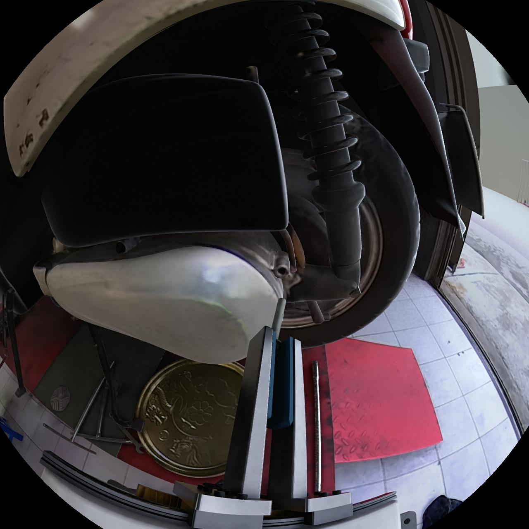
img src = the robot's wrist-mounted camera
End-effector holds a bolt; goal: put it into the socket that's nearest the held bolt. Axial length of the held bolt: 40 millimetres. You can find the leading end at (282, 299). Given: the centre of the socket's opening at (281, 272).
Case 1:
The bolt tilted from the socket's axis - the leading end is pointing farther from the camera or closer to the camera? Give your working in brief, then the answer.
Leading end at (282, 299)
20 mm back along its center line: (277, 323)
If it were straight, that would be at (281, 319)
The difference has a component of 4.9 px farther from the camera
At about 1.03 px/mm, that's 4.9 / 1.03 = 4.8 mm
Its rear end leans asin(4.8 / 20) = 14° that way, so its leading end points closer to the camera
Answer: closer
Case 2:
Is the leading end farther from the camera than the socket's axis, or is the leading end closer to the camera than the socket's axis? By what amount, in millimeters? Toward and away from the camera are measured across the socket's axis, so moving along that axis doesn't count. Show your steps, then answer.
Leading end at (282, 299), socket at (281, 272)
Gap along the axis ≈ 40.8 mm
Pushed straight in, it lands at (283, 269)
Its miss has a component of 2.3 px closer to the camera
Scale that way ≈ 0.95 px/mm
Offset = 2.3 / 0.95 = 2.4 mm
Answer: 2.4 mm closer
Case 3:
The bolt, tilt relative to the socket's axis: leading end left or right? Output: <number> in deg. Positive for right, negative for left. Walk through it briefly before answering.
Leading end at (282, 299)
20 mm back along its center line: (277, 323)
If it were straight, that would be at (281, 319)
The difference has a component of 3.7 px left
At about 1.51 px/mm, that's 3.7 / 1.51 = 2.5 mm
Its rear end leans asin(2.5 / 20) = 7° that way, so its leading end points right
Answer: +7
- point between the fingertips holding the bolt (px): (275, 342)
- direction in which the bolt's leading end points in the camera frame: [0.22, -0.69, 0.69]
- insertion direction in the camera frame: [0.10, -0.51, 0.85]
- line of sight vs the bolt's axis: 55 deg
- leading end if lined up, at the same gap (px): (279, 302)
